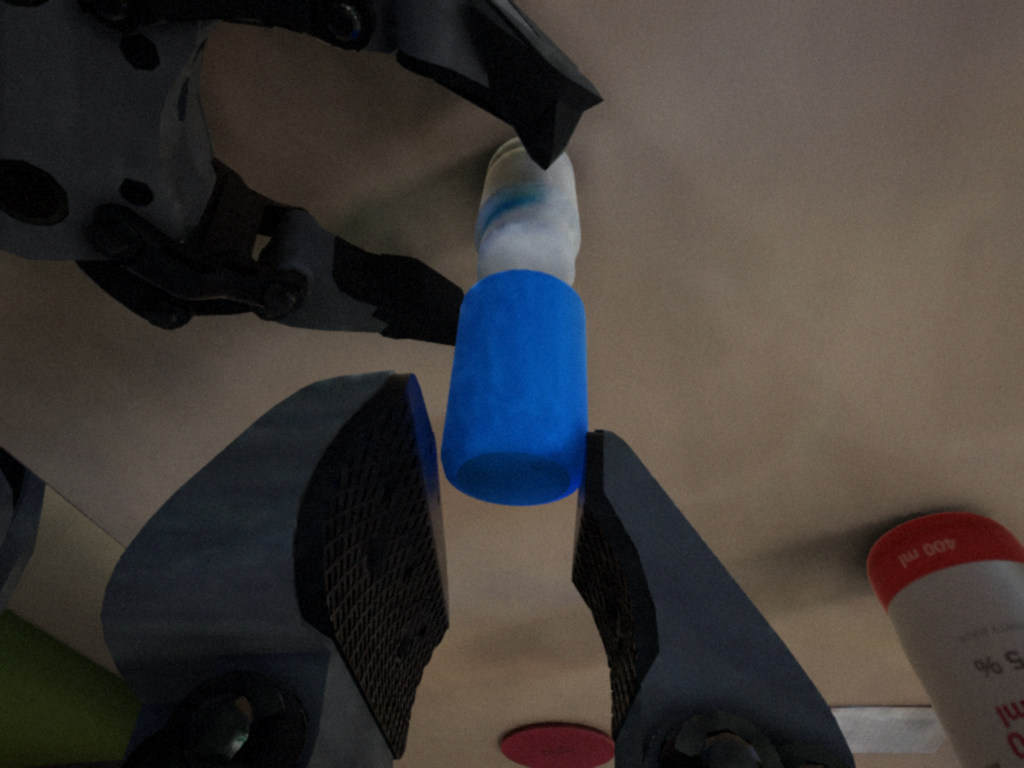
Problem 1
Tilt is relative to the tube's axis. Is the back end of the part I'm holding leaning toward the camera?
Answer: No.
